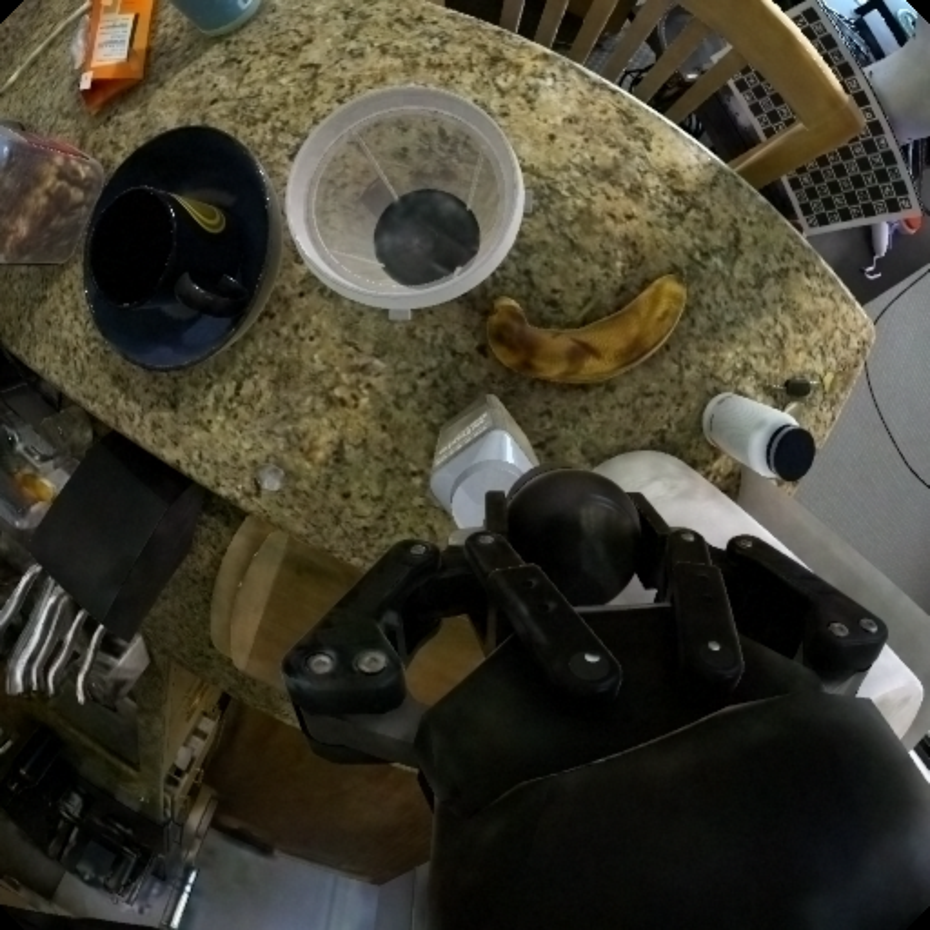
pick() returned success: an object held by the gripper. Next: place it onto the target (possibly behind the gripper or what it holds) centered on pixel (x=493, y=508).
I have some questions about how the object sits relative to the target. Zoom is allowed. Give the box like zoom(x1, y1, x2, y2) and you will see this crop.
zoom(380, 330, 690, 640)
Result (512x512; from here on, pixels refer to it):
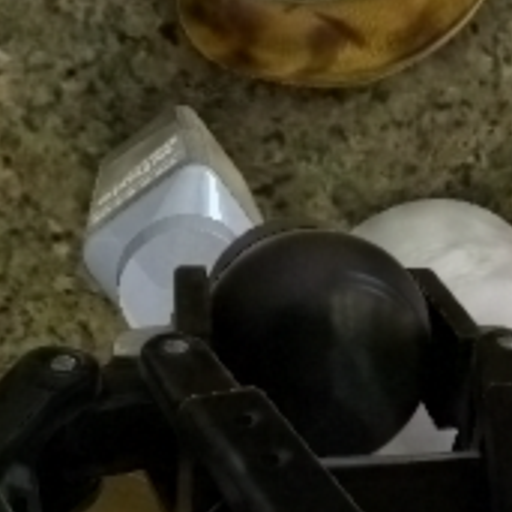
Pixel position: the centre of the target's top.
(187, 295)
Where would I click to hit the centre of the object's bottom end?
(294, 308)
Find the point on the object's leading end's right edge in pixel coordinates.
(383, 282)
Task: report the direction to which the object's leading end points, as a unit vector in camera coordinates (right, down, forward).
[0.03, -0.22, 0.97]
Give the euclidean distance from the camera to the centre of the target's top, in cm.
21.9 cm
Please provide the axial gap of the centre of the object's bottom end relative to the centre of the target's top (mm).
36.9
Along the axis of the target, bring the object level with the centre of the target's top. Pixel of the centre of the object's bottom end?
(270, 254)
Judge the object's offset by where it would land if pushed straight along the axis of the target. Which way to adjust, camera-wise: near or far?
Far.
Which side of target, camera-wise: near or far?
Near.
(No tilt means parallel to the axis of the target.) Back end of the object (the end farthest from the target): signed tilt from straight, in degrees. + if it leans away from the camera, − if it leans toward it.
-6.3°
